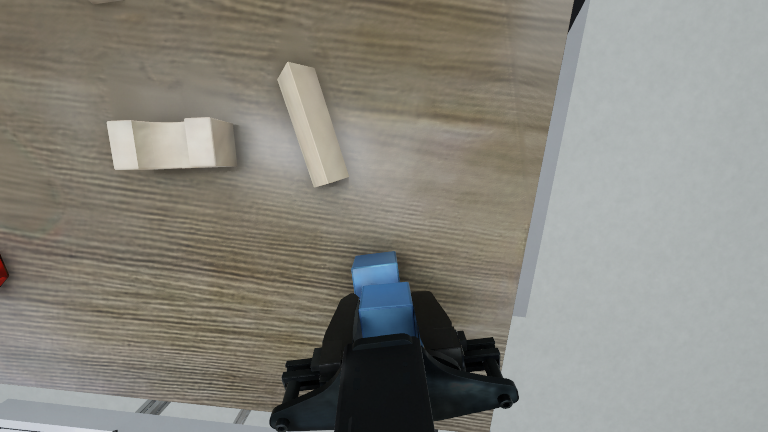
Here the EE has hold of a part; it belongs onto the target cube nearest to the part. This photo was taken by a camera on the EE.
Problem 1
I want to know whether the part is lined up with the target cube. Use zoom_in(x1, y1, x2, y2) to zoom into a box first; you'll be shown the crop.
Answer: zoom_in(330, 200, 470, 340)
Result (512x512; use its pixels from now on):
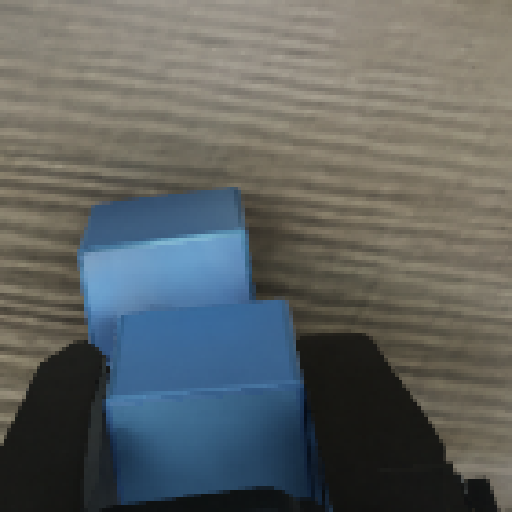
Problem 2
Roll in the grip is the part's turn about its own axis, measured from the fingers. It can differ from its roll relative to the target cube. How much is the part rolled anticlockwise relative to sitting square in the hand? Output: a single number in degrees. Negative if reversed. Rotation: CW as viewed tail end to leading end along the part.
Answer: -1
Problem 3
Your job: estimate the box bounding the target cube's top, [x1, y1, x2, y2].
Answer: [74, 228, 268, 414]
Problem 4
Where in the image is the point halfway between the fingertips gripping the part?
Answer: [209, 389]
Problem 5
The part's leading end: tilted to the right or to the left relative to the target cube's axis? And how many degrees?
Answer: 0°
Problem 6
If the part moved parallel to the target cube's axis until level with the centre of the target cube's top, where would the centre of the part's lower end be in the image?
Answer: [211, 371]
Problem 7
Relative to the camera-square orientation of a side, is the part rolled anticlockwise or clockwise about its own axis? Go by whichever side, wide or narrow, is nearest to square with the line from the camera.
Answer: anticlockwise
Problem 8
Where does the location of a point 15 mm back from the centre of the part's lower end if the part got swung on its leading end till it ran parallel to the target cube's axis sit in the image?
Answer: [212, 419]
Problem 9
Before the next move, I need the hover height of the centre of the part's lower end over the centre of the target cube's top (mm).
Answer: 3.1 mm
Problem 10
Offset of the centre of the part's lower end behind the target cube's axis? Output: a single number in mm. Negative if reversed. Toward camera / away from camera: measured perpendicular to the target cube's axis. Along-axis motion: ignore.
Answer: 9.0
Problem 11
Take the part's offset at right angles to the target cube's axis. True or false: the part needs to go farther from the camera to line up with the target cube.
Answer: False
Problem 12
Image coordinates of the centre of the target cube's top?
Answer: [172, 322]
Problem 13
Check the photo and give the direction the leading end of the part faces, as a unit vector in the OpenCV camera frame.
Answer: [0.00, -0.22, 0.98]
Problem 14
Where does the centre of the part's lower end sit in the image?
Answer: [211, 379]
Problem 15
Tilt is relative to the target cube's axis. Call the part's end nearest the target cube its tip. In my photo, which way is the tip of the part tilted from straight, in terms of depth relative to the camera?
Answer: Toward the camera
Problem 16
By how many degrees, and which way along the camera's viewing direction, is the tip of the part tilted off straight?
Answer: 4° toward the camera
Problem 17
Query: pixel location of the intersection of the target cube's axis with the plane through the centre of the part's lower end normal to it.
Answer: [171, 329]
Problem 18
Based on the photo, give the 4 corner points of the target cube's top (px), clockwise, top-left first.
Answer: [74, 249], [247, 228], [268, 394], [98, 414]
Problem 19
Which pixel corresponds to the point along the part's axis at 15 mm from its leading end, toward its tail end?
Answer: [212, 425]
